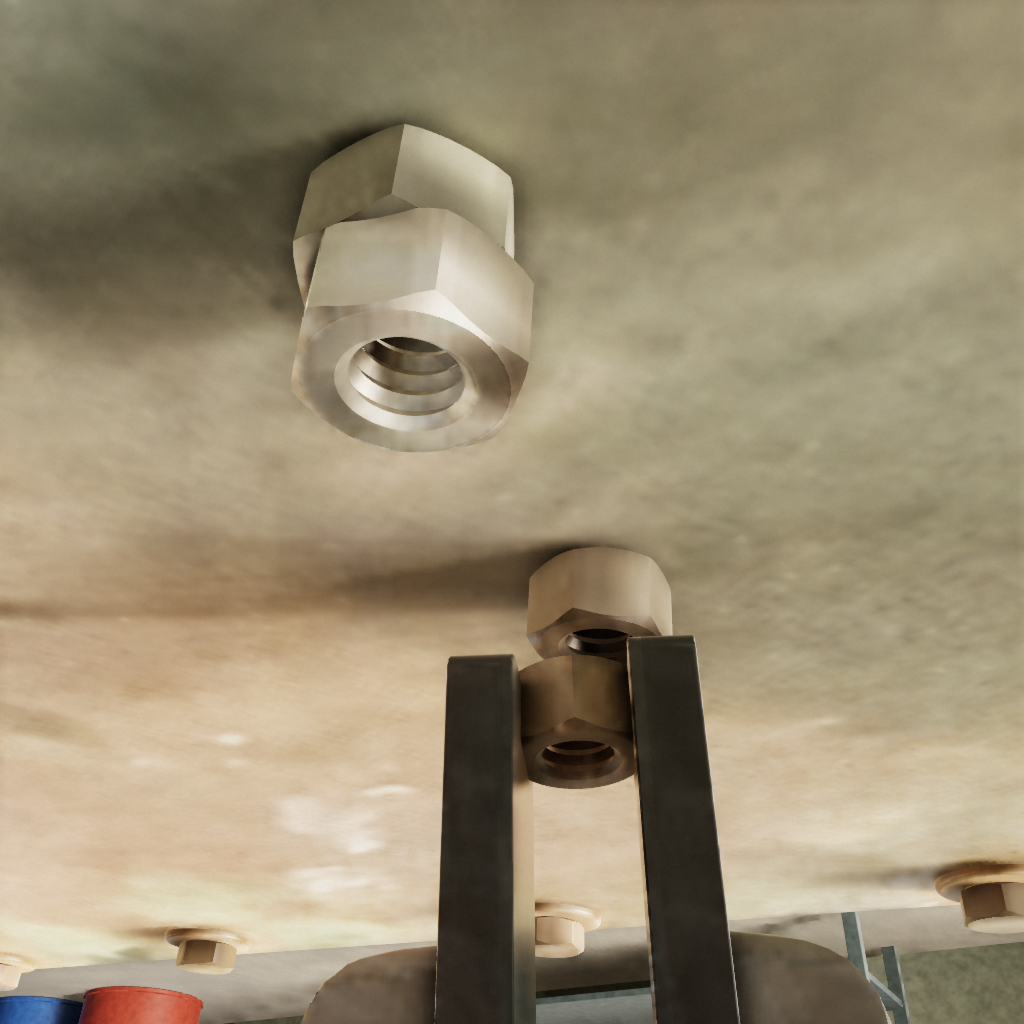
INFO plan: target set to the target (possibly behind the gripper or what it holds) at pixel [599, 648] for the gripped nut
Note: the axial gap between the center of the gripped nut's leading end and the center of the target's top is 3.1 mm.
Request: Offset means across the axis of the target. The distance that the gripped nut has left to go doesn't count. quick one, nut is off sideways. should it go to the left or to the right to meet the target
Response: to the right
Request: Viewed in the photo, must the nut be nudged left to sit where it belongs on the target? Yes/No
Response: No
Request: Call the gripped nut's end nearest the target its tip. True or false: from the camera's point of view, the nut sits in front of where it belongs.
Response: False
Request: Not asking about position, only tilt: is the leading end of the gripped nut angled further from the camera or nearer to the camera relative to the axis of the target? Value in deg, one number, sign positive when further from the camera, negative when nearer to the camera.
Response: 5.1
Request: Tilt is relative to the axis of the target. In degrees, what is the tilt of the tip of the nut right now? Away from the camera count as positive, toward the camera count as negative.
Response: +5.1°
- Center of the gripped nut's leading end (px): (575, 687)
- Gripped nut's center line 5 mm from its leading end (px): (577, 728)
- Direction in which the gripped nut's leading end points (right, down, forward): [0.00, -0.77, 0.64]
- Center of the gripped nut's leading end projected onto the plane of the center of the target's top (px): (575, 662)
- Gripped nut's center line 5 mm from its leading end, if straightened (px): (574, 730)
